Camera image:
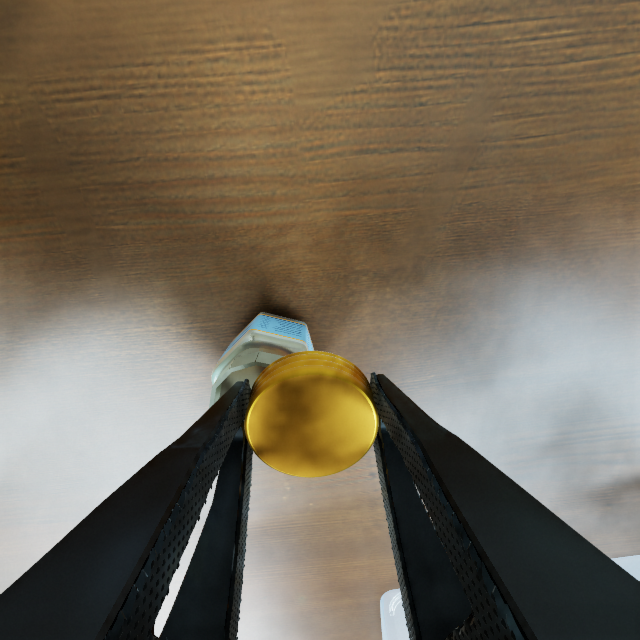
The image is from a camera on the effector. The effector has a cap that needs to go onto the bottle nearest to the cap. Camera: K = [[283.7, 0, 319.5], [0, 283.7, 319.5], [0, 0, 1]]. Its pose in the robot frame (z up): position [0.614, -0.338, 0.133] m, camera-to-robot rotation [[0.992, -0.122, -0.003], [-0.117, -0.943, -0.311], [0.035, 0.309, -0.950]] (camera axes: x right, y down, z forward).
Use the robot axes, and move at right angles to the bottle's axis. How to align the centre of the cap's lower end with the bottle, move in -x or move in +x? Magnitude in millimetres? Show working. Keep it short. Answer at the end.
Move right ≈ -17.3 mm, along [0.96, -0.27, 0.00]
Move away from the camera ≈ 6.2 mm, along [-0.27, -0.96, 0.00]
x: -17.3 × 0.96 + 6.2 × -0.27 = -18.3 mm
=> -x, 18.3 mm
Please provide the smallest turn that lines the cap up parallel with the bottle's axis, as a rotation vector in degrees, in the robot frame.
[-3, 0, 0]
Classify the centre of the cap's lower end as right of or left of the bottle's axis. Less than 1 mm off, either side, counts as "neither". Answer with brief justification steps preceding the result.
Leading end at (311, 405), bottle at (260, 407)
Gap along the axis ≈ 4.3 mm
Pushed straight on, it lands at (311, 397)
Its miss has a component of 49.8 px right
Scale that way ≈ 2.88 px/mm
Offset = 49.8 / 2.88 = 17.3 mm
=> Right
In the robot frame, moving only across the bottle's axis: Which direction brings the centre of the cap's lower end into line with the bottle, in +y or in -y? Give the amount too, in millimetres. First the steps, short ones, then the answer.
Move right ≈ -17.3 mm, along [0.96, -0.27, 0.00]
Move away from the camera ≈ 6.2 mm, along [-0.27, -0.96, 0.00]
y: -17.3 × -0.27 + 6.2 × -0.96 = -1.3 mm
=> -y, 1.3 mm
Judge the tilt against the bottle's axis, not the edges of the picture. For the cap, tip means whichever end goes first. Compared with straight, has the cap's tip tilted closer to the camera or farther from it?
Closer to the camera.
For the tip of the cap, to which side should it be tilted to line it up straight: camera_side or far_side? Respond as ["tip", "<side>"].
["tip", "far_side"]
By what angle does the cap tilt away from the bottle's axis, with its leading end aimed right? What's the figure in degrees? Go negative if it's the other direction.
-1
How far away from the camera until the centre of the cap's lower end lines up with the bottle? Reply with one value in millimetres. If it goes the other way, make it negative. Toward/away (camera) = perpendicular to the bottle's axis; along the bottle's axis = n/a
6.2
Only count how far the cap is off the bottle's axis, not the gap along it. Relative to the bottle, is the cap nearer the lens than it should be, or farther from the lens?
Nearer
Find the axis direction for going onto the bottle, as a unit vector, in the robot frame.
[0.00, 0.00, -1.00]
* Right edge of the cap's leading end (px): (371, 411)
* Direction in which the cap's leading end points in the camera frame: [-0.04, -0.35, 0.93]
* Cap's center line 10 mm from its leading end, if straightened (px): (311, 425)
